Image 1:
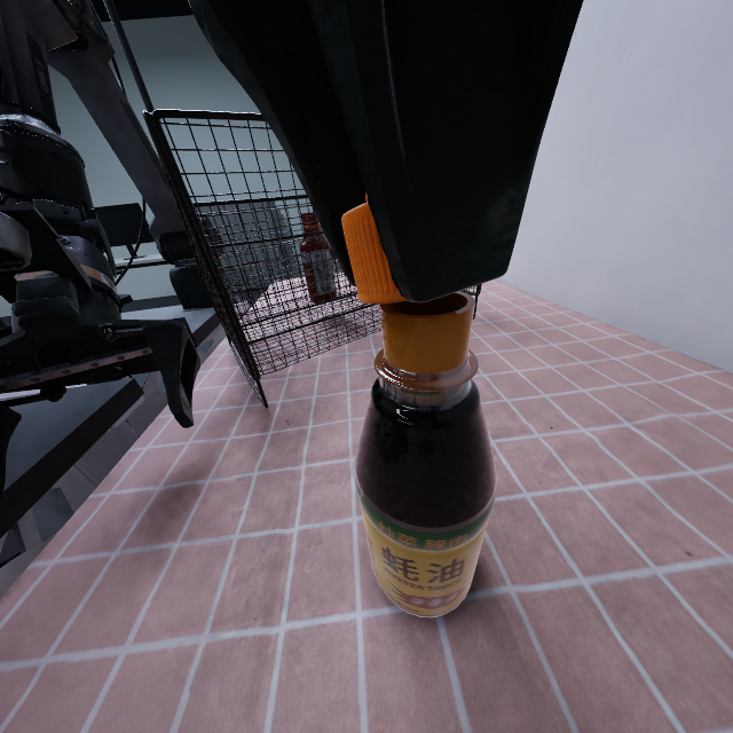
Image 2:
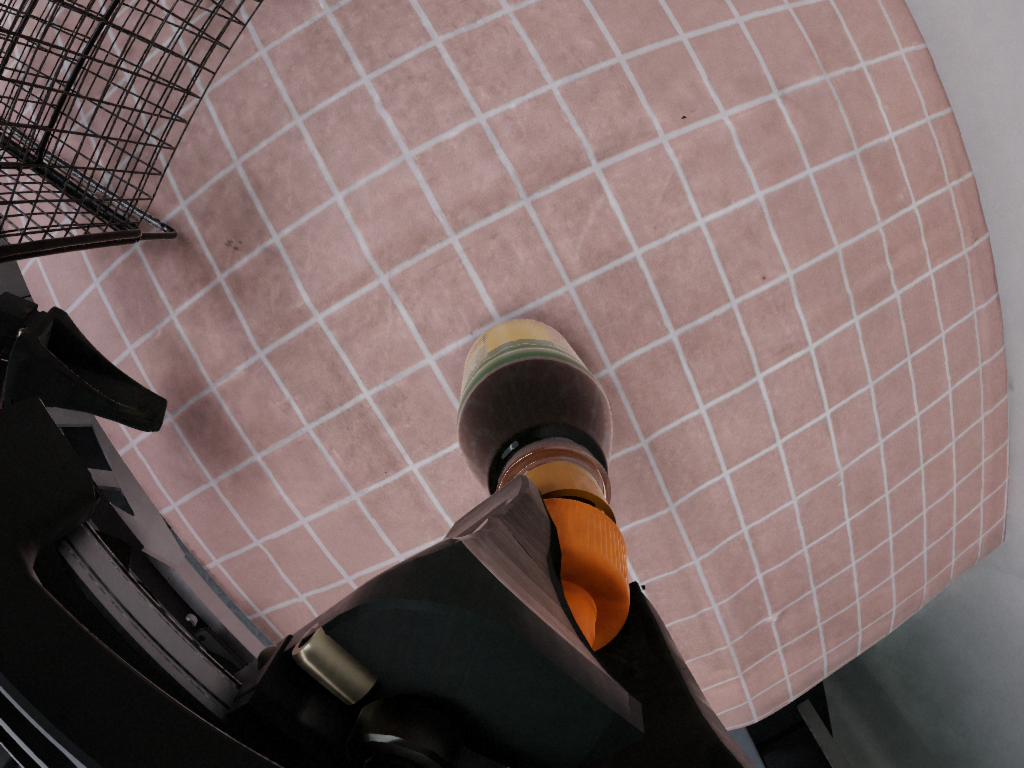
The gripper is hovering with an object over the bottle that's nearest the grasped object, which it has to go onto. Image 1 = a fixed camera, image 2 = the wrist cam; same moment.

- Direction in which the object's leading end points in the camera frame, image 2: [0.12, -0.26, 0.96]

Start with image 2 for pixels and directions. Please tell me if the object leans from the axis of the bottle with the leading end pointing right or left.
Right

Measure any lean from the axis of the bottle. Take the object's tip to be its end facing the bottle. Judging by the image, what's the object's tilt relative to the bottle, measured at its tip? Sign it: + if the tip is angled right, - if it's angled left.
10°
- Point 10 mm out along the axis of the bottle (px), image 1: (426, 262)

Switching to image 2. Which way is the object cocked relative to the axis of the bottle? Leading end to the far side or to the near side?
Far side

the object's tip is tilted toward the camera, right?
no
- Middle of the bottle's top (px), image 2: (564, 535)
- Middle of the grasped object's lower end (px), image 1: (416, 284)
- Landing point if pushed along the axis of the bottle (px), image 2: (555, 544)
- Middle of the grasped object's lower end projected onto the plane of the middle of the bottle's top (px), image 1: (416, 303)

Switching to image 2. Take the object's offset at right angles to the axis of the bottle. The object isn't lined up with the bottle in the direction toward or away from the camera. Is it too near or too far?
Too far

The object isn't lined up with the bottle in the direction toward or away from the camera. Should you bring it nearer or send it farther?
Nearer

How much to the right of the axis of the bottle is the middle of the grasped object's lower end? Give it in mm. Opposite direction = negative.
-3

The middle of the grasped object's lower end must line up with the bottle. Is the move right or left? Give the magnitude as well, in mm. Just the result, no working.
Right, 3 mm
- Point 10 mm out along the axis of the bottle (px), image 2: (570, 560)
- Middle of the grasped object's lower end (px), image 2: (558, 556)
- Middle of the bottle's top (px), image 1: (425, 301)

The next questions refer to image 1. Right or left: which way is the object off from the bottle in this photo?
It's off to the left.

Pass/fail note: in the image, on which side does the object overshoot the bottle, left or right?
Left
